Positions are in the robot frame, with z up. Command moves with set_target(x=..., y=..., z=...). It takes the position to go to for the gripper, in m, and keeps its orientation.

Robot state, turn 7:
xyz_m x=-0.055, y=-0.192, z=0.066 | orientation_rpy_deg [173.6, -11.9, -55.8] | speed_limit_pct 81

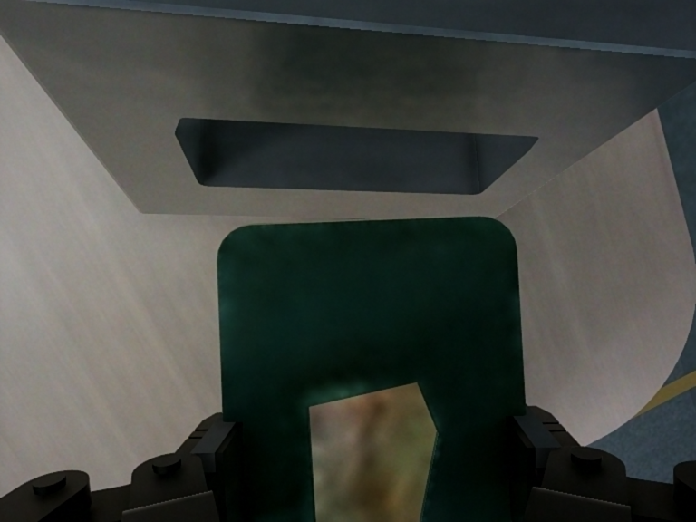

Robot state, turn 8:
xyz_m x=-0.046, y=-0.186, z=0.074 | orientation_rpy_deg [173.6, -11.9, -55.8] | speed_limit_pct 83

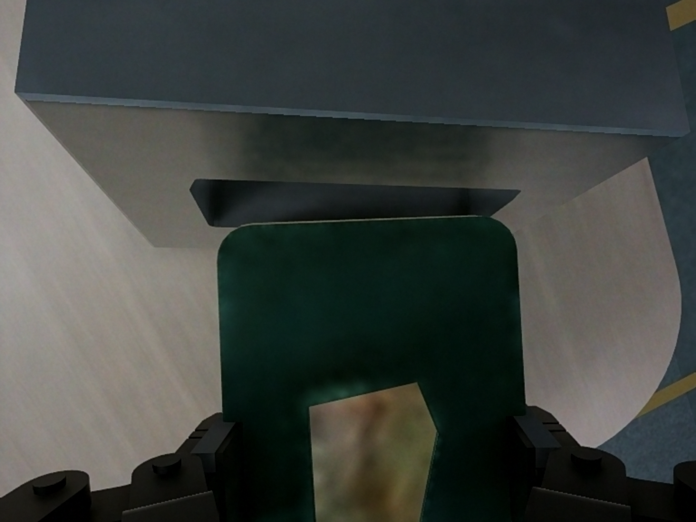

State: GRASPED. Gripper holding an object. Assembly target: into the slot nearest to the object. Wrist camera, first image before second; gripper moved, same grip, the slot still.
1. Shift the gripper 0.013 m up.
set_target(x=-0.046, y=-0.186, z=0.087)
